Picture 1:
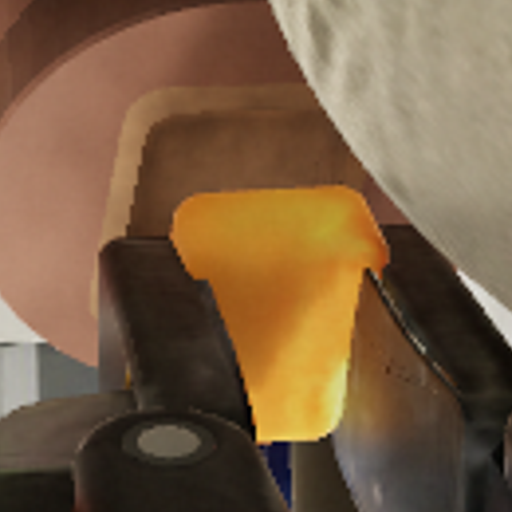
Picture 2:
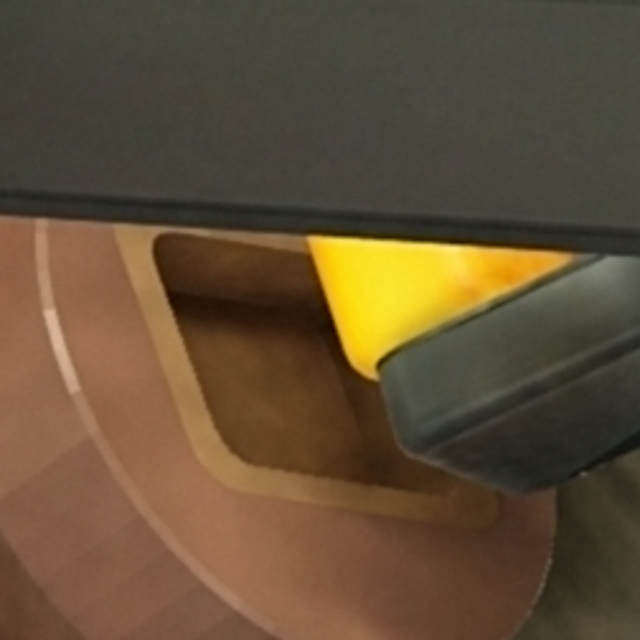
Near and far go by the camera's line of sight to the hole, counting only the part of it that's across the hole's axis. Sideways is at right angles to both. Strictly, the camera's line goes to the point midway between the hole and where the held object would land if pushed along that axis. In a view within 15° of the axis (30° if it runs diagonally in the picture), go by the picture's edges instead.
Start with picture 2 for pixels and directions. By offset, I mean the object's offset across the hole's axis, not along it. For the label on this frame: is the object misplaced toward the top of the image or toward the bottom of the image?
Bottom
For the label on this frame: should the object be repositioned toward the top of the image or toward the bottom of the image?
Top
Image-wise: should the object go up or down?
Up
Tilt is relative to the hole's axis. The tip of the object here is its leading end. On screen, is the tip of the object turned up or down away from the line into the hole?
up
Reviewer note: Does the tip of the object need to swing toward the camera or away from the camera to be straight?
The tip needs to swing 5° away from the camera.
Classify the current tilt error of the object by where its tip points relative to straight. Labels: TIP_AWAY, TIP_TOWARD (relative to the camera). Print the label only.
TIP_TOWARD
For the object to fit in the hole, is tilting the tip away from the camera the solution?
Yes
